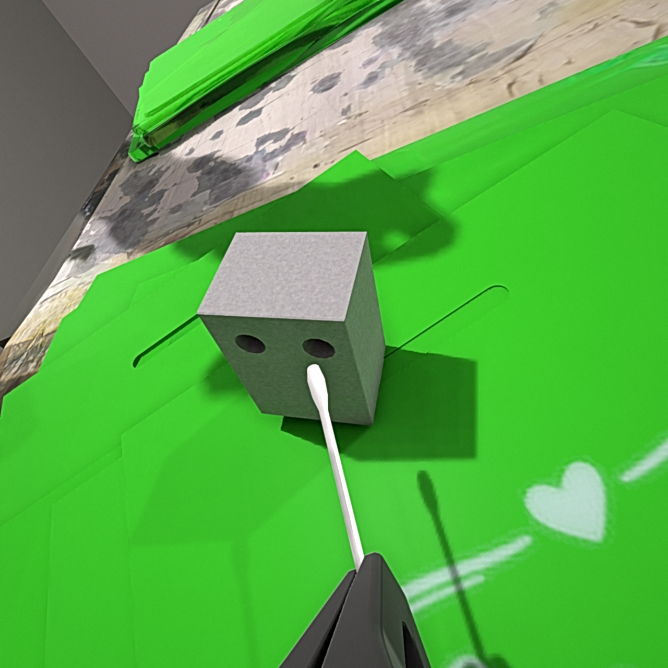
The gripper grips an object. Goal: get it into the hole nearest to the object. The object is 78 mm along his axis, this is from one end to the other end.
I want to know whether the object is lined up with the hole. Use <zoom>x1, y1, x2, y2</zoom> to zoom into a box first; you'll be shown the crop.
<zoom>220, 310, 390, 480</zoom>
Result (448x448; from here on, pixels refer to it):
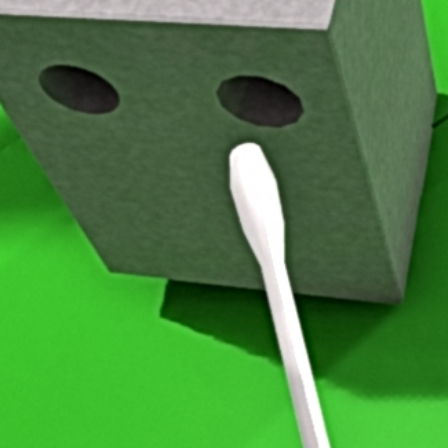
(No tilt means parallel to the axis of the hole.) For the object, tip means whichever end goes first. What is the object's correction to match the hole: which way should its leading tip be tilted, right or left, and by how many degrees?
Right, 24 degrees
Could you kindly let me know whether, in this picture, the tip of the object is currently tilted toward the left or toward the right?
The tip is tilted toward the left.
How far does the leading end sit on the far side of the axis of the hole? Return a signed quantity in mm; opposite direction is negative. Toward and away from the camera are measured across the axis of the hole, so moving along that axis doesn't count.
-0.3
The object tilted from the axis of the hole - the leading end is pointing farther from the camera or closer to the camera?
Farther
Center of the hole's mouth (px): [260, 102]
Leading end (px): [243, 144]
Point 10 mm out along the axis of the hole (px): [239, 175]
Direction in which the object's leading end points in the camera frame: [-0.22, -0.75, 0.62]
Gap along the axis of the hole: 6.2 mm
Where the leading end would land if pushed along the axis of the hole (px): [256, 99]
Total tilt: 25°
